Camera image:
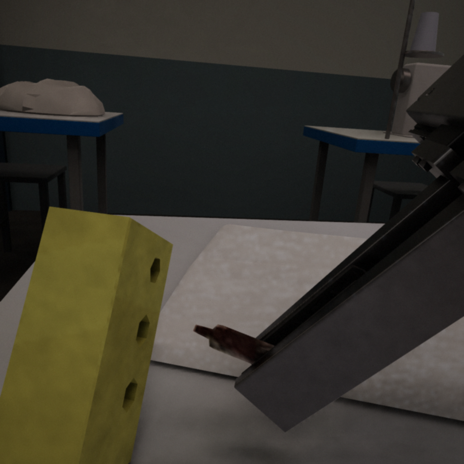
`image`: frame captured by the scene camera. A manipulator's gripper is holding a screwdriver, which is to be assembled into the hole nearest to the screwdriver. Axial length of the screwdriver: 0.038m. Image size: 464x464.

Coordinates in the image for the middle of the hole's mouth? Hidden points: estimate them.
[143, 330]
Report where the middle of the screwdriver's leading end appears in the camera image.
[194, 327]
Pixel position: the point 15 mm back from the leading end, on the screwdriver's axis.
[235, 343]
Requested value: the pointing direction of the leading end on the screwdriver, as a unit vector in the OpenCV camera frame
[-0.93, -0.35, 0.05]
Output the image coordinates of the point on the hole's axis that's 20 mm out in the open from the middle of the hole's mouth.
[199, 341]
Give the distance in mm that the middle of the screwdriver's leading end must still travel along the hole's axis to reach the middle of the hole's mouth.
16.8 mm
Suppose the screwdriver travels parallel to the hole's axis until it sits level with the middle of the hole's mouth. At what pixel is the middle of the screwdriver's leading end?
[148, 319]
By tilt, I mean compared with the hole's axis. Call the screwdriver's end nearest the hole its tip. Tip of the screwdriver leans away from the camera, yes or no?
No
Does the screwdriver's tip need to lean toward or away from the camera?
It needs to lean away from the camera.
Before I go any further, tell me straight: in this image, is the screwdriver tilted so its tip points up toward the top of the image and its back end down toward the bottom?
Yes
